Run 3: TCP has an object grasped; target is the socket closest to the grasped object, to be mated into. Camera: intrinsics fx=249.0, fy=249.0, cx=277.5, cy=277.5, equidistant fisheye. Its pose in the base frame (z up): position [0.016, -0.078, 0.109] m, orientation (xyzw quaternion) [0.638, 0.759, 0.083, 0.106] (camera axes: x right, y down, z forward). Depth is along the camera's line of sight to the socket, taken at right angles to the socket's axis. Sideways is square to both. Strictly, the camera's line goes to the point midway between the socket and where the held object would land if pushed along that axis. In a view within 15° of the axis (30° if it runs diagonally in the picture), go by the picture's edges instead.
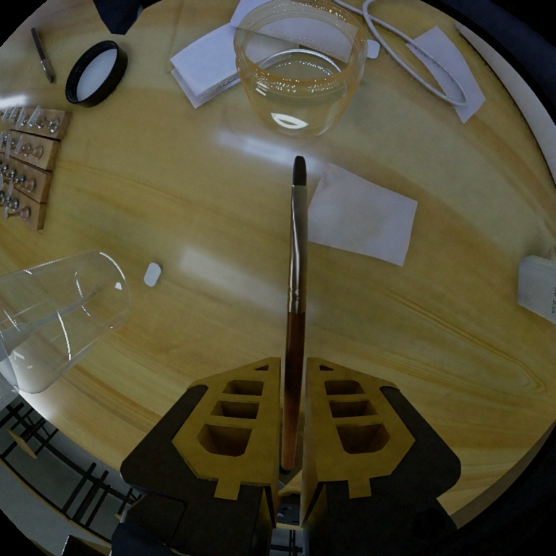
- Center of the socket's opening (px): [284, 469]
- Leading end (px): [287, 466]
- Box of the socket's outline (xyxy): [278, 464, 290, 475]
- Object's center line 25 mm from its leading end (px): [289, 446]
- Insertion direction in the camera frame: [-0.43, 0.87, 0.26]
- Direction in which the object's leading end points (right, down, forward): [0.00, 0.94, 0.35]
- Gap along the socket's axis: 4.7 mm
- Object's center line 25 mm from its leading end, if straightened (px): [308, 445]
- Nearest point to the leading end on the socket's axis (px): [287, 466]
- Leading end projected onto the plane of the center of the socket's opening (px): [284, 469]
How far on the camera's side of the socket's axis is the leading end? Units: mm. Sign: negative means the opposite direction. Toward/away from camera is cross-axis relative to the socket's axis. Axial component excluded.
0.2
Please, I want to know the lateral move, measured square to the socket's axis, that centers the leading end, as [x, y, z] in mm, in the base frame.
[0.1, 0.2, -0.1]
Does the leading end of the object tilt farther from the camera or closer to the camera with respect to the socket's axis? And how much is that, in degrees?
19 deg farther
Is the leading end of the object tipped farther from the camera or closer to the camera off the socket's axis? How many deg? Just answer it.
19 deg farther
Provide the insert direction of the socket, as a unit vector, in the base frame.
[0.96, -0.27, 0.00]
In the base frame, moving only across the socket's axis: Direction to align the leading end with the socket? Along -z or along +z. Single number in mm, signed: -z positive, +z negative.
0.1
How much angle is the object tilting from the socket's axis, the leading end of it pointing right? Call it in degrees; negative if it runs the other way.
17
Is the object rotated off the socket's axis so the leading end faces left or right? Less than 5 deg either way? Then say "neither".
Right
